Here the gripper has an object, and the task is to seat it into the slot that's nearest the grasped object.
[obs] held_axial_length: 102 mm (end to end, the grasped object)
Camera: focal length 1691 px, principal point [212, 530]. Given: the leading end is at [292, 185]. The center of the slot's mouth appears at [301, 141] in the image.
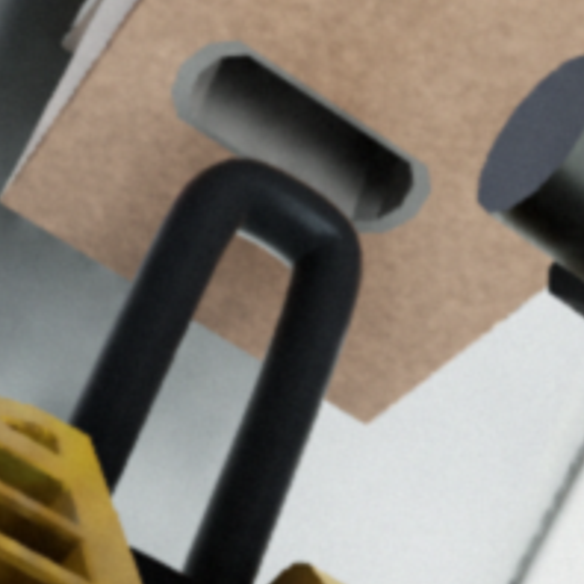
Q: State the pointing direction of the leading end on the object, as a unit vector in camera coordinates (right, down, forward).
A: [0.36, -0.88, 0.32]

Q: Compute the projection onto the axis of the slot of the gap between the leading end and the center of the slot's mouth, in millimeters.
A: 4

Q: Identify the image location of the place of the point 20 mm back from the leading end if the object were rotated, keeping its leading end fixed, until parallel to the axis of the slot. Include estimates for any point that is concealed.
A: [230, 345]

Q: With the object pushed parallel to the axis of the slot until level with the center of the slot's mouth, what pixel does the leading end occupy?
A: [303, 157]

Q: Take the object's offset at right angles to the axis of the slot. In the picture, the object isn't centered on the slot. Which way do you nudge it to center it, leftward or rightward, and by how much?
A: Leftward, 1 mm

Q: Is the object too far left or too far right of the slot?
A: right

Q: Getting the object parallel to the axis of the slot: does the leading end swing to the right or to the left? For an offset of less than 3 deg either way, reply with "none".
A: none

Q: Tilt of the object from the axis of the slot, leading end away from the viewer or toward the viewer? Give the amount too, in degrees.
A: 13 deg toward

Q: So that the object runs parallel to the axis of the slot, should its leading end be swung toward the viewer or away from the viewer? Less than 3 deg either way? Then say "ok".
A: Away

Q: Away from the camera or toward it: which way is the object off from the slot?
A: away

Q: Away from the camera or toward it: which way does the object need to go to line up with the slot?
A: toward
